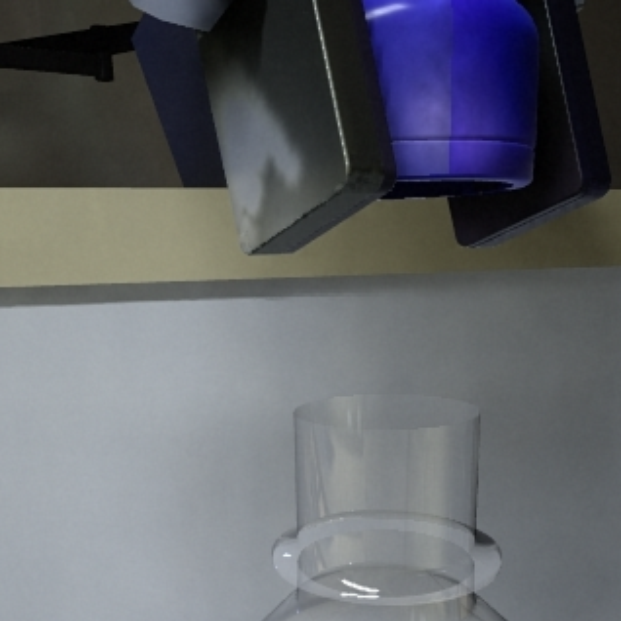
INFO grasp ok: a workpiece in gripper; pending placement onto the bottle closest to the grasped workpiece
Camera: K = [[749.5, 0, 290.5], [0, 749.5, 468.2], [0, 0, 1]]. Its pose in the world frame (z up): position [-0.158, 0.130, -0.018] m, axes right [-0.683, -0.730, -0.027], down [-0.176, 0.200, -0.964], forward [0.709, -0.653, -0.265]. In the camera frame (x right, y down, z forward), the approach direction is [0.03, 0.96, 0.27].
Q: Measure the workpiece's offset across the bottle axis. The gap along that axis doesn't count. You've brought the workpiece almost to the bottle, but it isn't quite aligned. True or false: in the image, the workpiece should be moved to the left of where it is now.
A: True
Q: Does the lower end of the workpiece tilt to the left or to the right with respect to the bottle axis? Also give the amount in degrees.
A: 0°
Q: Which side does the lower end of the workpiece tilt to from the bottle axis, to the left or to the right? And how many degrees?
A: 0°
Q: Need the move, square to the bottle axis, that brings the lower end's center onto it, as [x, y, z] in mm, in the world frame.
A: [2.5, 0.4, 0.0]
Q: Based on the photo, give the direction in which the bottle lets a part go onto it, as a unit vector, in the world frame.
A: [0.00, 0.00, -1.00]
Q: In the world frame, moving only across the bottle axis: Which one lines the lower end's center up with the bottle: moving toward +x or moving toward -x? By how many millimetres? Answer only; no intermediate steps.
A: +x, 2 mm
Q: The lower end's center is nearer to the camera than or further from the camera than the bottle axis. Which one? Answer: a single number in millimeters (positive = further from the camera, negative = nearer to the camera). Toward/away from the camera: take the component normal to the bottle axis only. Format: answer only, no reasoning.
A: -1
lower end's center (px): [404, 191]
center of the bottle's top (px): [384, 536]
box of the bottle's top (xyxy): [281, 504, 491, 578]
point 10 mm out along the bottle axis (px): [385, 469]
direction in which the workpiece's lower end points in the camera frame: [0.03, 0.96, 0.27]
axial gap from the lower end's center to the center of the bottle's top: 47 mm
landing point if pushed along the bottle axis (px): [400, 539]
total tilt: 0°
